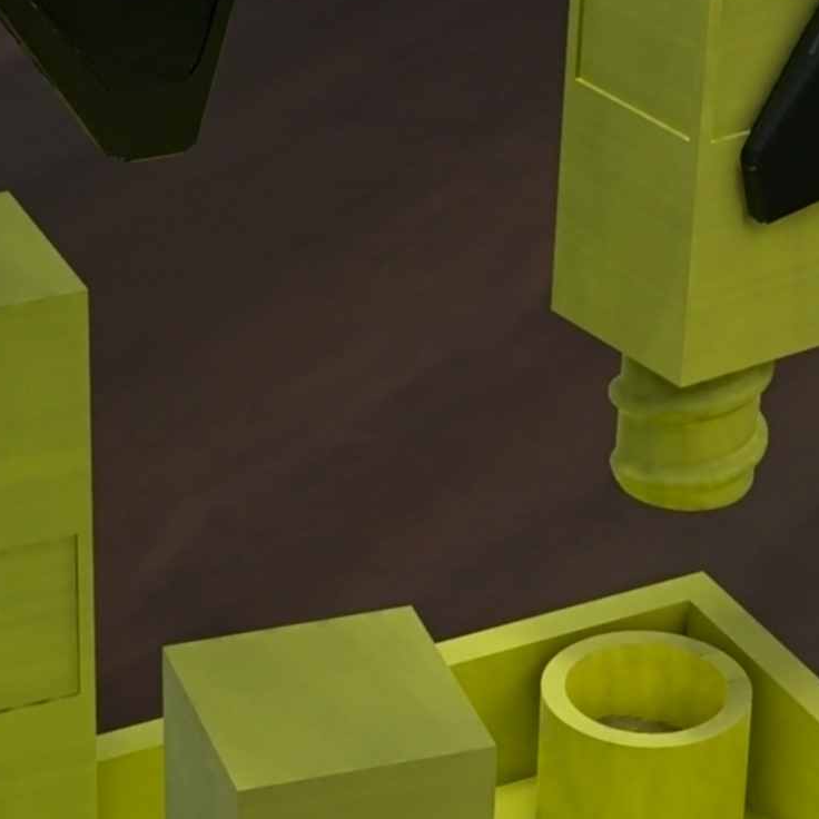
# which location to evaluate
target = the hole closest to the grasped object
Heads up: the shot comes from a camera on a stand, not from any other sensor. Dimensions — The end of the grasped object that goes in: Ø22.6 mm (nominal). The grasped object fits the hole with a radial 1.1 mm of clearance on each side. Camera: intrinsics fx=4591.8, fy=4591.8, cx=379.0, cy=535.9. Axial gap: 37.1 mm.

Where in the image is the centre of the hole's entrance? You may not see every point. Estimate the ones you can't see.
[646, 688]

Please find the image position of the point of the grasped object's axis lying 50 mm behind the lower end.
[706, 167]

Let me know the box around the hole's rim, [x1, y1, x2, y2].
[564, 643, 728, 733]

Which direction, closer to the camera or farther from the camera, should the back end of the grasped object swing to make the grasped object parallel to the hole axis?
closer

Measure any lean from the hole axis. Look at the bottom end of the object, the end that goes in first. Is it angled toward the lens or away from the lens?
toward

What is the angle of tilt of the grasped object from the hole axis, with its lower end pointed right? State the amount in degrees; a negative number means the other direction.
-1

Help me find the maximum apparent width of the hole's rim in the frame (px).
165 px

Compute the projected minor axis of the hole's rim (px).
90 px

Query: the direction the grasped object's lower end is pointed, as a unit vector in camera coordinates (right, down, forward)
[-0.04, 0.88, 0.48]

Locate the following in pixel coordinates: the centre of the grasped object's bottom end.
[682, 479]

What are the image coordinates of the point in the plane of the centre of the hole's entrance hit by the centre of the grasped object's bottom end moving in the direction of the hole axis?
[669, 689]
